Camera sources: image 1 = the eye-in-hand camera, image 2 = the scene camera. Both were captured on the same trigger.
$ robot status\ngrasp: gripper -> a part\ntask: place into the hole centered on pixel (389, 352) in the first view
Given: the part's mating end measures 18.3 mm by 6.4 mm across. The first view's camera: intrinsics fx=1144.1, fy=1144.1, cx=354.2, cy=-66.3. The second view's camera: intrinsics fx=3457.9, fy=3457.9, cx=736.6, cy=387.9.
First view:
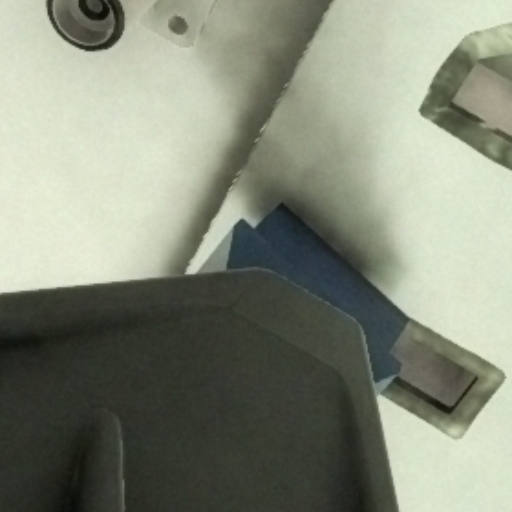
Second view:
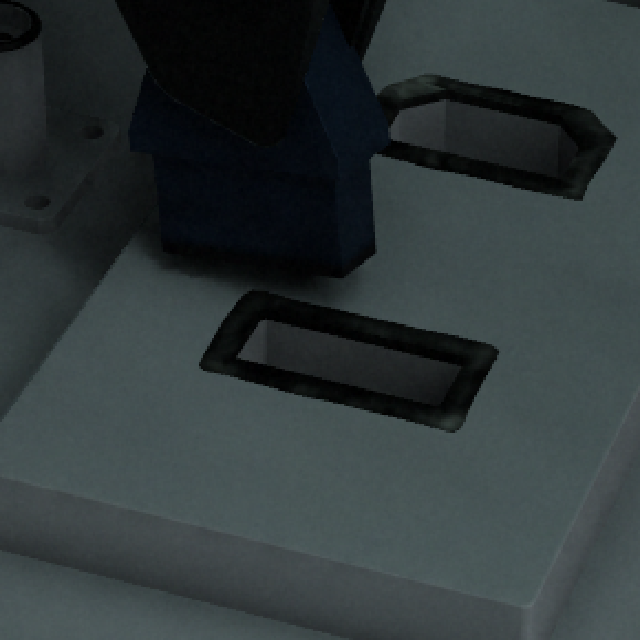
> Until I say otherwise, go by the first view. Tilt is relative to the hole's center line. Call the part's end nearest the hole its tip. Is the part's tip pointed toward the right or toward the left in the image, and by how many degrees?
Toward the right, 7°
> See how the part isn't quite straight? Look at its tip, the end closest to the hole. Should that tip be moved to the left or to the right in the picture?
Left
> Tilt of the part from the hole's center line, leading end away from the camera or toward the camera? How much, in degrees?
13 degrees away
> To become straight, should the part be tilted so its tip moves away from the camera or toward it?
It should be tilted so its tip moves toward the camera.
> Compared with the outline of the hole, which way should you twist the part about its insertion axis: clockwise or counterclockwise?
Twist it counterclockwise.
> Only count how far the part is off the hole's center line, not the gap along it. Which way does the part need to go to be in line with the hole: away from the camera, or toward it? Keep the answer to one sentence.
It needs to go away from the camera.
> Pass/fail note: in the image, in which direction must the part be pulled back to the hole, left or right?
Right
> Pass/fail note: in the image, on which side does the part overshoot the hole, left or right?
Left
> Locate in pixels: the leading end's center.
(328, 279)
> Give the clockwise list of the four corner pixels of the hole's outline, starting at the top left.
(328, 287), (480, 376), (449, 416), (301, 329)
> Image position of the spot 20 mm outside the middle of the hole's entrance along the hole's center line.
(340, 497)
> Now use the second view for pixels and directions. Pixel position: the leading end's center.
(269, 252)
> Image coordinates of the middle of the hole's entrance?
(349, 356)
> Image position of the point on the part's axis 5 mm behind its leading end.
(264, 200)
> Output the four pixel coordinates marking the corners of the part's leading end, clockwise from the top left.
(162, 252), (198, 226), (377, 252), (342, 279)
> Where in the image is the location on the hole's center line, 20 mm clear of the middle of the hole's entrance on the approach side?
(351, 170)
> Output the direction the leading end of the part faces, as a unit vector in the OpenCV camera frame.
[0.02, 0.91, 0.42]
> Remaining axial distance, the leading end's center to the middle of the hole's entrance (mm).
3.2 mm
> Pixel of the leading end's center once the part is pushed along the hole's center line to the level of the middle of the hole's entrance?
(269, 280)
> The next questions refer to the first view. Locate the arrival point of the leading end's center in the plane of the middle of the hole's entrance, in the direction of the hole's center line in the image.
(336, 260)
